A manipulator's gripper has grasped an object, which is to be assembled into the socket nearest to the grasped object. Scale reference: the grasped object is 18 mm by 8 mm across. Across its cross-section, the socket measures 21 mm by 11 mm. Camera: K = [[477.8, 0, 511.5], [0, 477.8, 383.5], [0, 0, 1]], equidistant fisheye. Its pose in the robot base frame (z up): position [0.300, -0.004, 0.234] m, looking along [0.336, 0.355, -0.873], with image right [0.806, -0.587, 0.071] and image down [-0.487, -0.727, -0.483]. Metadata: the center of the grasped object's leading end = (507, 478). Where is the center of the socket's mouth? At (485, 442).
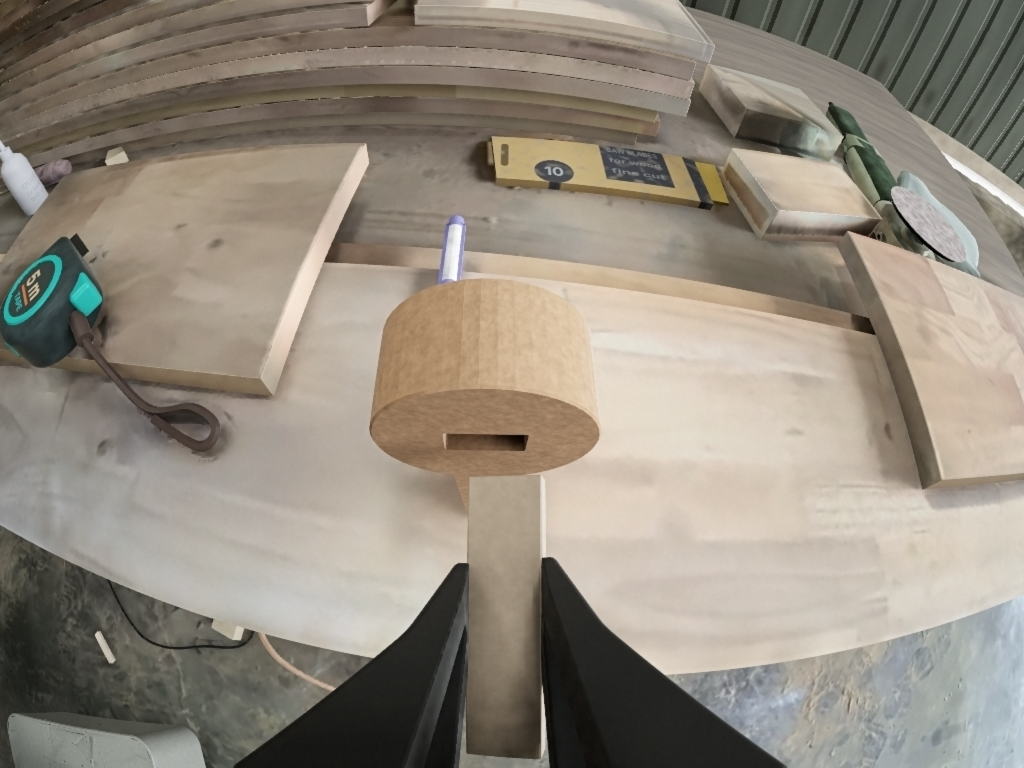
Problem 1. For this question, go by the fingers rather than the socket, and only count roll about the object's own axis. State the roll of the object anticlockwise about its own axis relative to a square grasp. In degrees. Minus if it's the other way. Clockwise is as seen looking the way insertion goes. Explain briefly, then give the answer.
Across its leading end, its midline runs from (472, 479) to (543, 477)
Square in the fingers, that would run from (471, 477) to (543, 478)
So it's rolled about 11° anticlockwise
Answer: 11

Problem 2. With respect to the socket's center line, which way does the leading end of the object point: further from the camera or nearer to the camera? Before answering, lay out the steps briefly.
If it were straight, the object would be seen about 72° from end-on
It's seen about 80° from end-on
Its tail end leans 80 - 72 = 8° further from the camera, so its leading end points nearer to the camera
Answer: nearer

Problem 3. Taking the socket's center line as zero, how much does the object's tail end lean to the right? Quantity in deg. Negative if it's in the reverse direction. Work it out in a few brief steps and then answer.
Leading end at (507, 478)
50 mm back along its center line: (506, 678)
If it were straight, that would be at (510, 683)
The difference has a component of 3.0 px to the left
At about 4.34 px/mm, that's 3.0 / 4.34 = 0.7 mm
Its tail end leans asin(0.7 / 50) = 1° that way, so its leading end points to the right
Answer: -1

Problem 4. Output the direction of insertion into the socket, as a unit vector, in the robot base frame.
[0.58, 0.82, 0.00]

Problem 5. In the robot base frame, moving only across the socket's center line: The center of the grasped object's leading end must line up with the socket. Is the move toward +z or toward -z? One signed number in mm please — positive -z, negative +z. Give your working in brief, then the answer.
Move to the right ≈ -5.5 mm, along [0.82, -0.58, 0.04]
Move further from the camera ≈ -1.9 mm, along [0.03, -0.02, -1.00]
z: -5.5 × 0.04 + -1.9 × -1.0 = 1.7 mm
Answer: -1.7

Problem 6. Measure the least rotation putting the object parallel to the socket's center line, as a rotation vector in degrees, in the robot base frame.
[-6, 4, 0]

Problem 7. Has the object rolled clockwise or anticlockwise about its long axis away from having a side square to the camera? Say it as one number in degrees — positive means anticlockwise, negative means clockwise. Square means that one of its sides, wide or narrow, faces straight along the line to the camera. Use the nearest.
11

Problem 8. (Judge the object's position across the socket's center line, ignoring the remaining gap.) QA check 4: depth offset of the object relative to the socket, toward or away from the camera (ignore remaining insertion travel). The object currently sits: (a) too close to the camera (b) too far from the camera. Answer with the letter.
b

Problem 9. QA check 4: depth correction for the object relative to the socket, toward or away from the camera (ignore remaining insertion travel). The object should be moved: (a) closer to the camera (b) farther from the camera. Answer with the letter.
a

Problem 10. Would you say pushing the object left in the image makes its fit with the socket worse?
No

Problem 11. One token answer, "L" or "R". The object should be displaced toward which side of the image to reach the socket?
L

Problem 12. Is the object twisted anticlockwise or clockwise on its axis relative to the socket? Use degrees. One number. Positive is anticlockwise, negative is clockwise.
14
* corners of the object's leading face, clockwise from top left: (468, 476), (541, 474), (545, 479), (476, 481)
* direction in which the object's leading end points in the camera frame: [0.00, -0.93, 0.37]
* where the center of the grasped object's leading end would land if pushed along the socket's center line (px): (507, 445)
